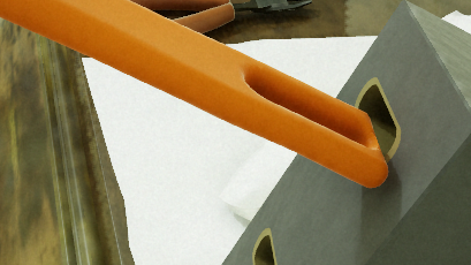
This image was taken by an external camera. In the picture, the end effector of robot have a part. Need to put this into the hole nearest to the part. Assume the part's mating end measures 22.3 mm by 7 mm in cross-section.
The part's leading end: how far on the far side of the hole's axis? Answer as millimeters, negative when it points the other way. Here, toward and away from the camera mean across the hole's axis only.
-8.9

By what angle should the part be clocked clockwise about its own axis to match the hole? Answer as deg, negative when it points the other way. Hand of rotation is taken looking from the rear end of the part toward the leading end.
-1

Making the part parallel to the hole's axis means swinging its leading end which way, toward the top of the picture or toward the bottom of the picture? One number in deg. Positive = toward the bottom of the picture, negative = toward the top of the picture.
-1
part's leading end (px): (375, 153)
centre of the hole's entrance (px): (376, 120)
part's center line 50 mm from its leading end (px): (150, 51)
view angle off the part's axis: 62 deg
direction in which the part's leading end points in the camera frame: [0.87, 0.36, 0.33]
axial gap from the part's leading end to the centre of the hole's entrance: 1.6 mm
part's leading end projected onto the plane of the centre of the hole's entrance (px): (381, 156)
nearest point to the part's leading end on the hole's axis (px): (369, 118)
